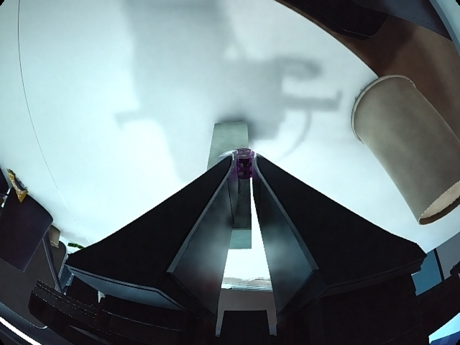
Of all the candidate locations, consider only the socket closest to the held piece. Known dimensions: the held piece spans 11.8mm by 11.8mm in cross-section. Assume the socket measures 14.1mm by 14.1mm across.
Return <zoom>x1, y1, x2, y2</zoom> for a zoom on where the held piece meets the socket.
<zoom>200, 130, 300, 230</zoom>
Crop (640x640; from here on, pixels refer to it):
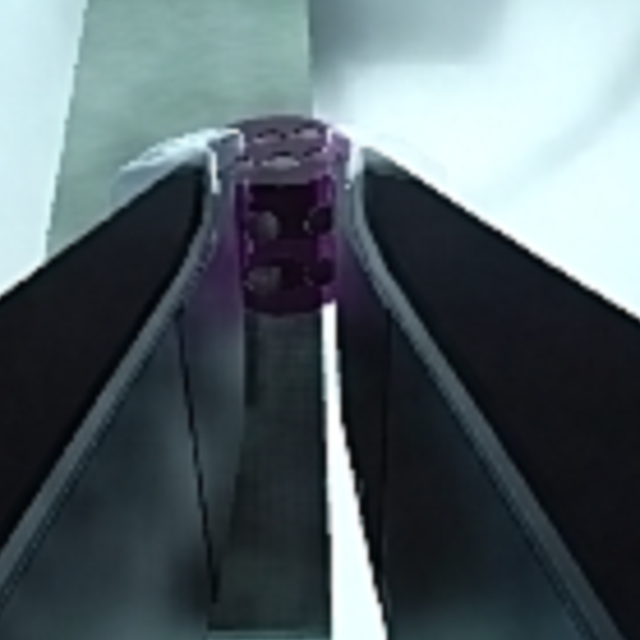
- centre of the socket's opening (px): (177, 342)
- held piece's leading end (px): (282, 274)
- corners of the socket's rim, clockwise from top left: (102, 283), (259, 278), (259, 406), (88, 410)
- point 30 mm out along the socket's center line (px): (134, 63)
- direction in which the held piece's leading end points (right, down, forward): [0.07, 0.84, 0.54]
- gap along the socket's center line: 5 mm
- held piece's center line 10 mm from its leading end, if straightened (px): (277, 188)
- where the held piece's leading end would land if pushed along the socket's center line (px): (284, 313)
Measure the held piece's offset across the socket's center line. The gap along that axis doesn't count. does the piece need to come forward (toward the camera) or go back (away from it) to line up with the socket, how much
forward, 2 mm
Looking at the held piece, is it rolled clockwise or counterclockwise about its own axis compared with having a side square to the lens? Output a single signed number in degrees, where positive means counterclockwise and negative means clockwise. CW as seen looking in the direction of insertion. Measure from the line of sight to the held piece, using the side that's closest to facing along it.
9
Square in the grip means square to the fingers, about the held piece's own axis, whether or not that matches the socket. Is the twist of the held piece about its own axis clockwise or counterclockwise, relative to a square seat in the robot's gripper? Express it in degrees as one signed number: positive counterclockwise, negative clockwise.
10
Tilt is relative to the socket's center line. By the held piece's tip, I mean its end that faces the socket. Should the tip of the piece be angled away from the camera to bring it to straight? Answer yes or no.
yes
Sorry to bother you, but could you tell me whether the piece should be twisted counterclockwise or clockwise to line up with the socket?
Clockwise
